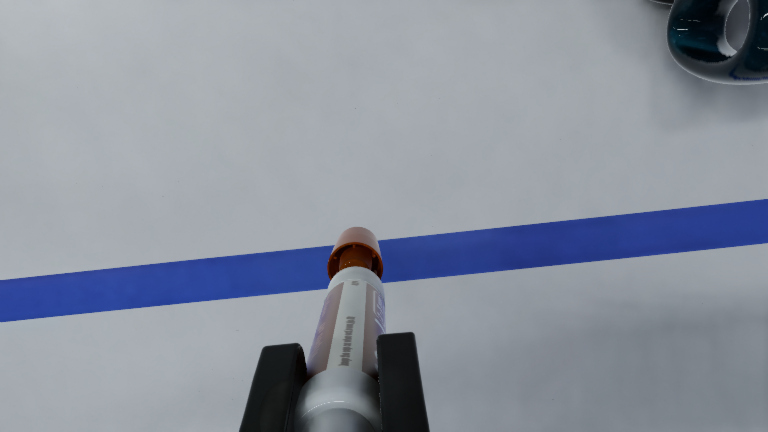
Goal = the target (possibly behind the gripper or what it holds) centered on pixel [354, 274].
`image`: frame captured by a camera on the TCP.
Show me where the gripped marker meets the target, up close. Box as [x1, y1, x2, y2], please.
[270, 240, 430, 400]
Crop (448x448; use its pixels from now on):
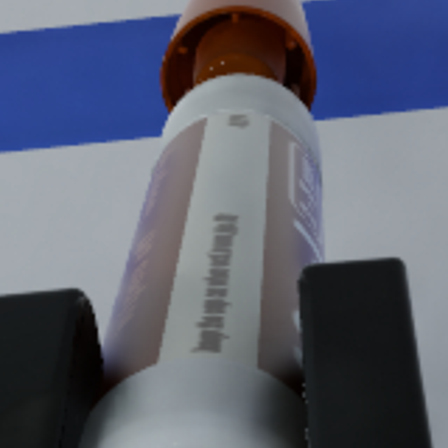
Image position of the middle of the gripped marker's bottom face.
[240, 151]
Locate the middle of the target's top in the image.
[236, 97]
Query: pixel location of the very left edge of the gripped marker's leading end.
[161, 141]
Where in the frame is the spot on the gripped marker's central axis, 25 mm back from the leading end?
[232, 219]
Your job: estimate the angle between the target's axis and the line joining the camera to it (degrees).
22
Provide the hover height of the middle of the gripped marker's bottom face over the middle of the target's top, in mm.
6.3
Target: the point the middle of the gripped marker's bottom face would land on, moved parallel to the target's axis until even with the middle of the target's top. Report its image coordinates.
[243, 129]
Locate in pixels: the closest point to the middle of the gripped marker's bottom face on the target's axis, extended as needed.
[233, 118]
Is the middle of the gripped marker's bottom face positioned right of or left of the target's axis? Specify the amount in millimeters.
1.2 mm right
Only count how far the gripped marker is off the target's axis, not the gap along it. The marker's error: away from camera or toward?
Away from the camera.
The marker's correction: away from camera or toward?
Toward the camera.
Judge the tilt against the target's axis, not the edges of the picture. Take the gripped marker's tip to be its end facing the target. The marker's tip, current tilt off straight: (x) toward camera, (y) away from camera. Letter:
y
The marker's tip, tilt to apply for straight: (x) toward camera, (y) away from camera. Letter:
x
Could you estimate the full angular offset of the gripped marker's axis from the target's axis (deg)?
8
